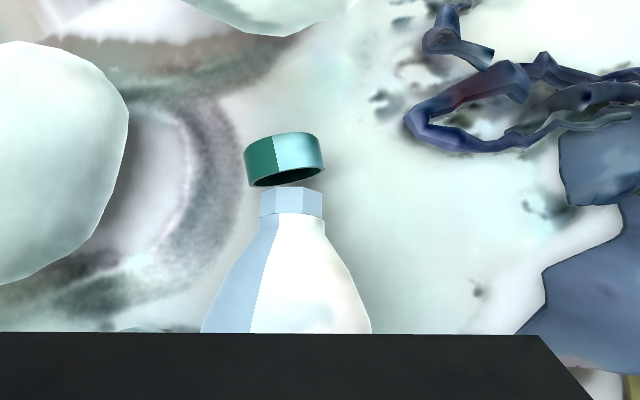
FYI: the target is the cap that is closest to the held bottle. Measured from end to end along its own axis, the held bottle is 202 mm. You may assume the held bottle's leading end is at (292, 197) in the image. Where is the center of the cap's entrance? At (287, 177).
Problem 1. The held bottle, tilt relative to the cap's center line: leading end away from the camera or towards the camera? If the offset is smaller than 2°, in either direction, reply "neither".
away
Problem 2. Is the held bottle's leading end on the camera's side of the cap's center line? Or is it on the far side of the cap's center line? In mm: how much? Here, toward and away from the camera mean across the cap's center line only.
Hard to tell from this view: somewhere between 3.0 mm to the camera's side and 8.0 mm to the far side. A closer look or another angle would help.
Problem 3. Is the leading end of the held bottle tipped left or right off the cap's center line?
right
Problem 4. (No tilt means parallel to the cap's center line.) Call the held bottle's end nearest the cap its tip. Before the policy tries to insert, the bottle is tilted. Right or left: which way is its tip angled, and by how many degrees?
Right, 14 degrees
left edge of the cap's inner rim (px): (253, 184)
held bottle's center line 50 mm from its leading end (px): (288, 314)
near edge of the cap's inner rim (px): (286, 170)
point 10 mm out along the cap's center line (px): (292, 199)
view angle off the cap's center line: 80°
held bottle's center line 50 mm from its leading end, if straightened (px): (316, 307)
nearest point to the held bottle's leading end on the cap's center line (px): (291, 196)
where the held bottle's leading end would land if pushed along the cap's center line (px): (288, 179)
